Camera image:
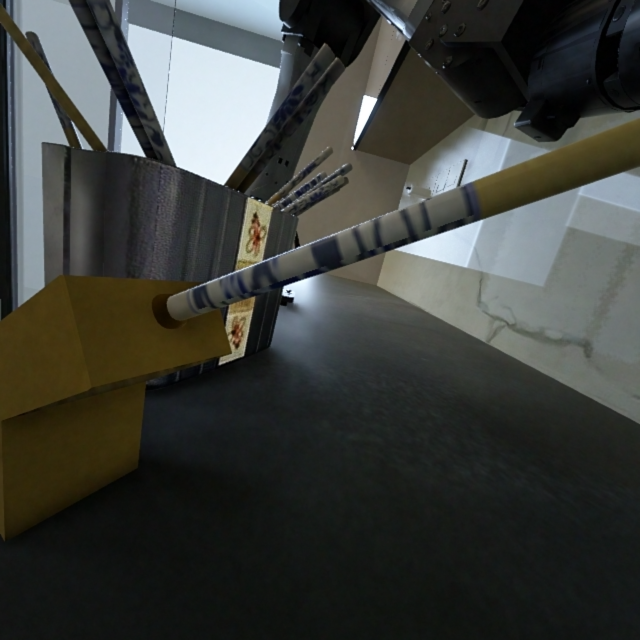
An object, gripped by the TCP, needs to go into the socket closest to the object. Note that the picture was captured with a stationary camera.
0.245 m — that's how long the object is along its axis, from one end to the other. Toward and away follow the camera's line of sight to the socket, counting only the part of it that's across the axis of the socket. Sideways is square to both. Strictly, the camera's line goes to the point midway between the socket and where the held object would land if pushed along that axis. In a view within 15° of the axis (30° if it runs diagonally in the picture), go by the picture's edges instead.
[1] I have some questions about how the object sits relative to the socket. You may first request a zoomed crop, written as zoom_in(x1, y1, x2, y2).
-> zoom_in(100, 250, 270, 420)
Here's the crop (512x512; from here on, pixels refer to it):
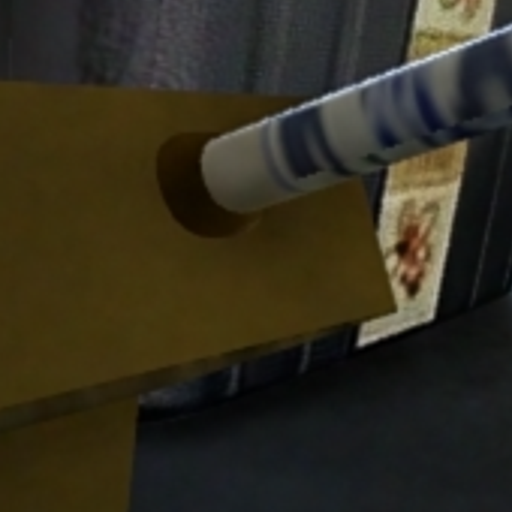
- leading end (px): [230, 177]
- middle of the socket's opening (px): [212, 184]
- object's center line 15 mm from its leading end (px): [369, 127]
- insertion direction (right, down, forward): [-0.85, 0.28, 0.44]
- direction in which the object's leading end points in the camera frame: [-0.91, 0.25, 0.34]
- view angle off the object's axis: 46°
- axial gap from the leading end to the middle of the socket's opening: 3 mm
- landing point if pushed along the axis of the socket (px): [211, 186]
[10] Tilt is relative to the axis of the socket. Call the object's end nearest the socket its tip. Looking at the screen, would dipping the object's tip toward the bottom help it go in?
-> Yes
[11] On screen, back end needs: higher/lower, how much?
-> Higher, 4°
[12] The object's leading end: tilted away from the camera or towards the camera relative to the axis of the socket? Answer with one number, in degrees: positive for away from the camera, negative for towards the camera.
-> -5
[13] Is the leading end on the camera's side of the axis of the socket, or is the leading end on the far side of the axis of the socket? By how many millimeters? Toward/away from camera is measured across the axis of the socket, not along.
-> 0 mm
